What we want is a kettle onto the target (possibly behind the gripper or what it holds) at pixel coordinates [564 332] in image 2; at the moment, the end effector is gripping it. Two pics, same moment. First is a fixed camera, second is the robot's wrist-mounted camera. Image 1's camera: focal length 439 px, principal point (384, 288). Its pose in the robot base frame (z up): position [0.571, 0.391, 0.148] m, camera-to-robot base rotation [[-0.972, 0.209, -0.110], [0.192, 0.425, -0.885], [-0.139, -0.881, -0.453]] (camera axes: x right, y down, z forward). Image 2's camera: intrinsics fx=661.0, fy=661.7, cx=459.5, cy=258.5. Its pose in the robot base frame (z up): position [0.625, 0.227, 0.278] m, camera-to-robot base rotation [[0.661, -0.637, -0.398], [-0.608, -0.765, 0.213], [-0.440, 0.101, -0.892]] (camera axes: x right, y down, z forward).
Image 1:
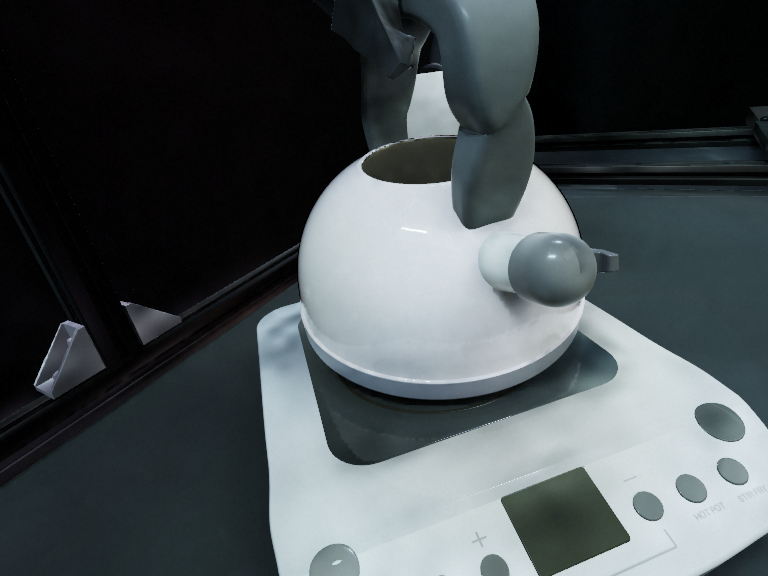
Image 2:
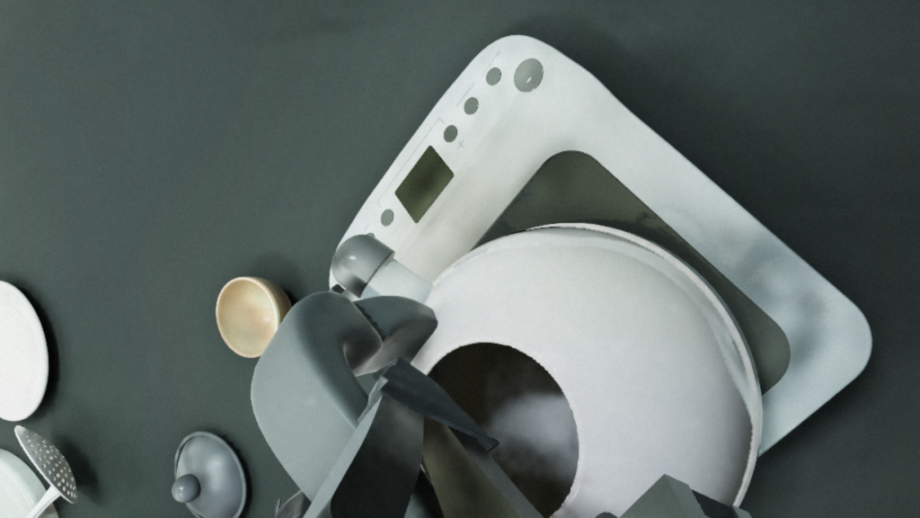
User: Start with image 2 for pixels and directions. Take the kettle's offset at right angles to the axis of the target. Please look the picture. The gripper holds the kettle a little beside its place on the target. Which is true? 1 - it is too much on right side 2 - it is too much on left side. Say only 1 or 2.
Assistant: 1
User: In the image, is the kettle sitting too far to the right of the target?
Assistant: Yes
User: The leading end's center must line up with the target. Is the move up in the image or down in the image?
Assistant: up
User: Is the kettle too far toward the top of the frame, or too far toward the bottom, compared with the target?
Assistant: Too far toward the bottom
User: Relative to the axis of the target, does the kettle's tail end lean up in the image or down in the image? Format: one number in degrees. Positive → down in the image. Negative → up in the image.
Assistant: -5.7
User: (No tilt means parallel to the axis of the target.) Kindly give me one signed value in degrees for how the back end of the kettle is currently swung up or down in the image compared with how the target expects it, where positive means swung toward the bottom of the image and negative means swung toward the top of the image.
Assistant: -5.7°
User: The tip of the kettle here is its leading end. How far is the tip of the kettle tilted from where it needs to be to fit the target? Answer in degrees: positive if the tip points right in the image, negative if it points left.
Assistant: +5.3°
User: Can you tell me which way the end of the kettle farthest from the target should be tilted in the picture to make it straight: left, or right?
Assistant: Right
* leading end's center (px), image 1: (436, 297)
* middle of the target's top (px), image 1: (437, 345)
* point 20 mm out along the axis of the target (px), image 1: (433, 306)
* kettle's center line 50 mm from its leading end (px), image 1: (431, 198)
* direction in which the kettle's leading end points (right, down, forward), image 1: [0.11, 0.82, 0.57]
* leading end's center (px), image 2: (577, 394)
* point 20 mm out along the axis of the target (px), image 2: (548, 343)
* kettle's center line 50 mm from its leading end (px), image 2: (517, 423)
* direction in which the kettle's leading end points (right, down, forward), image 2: [0.52, 0.00, 0.86]
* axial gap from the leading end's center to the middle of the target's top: 12 mm
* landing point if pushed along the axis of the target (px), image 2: (586, 385)
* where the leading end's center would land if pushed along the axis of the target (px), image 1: (438, 318)
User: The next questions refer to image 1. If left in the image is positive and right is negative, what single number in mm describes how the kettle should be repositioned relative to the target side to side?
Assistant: +2 mm
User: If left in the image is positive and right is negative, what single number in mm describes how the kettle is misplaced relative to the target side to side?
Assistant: -2 mm
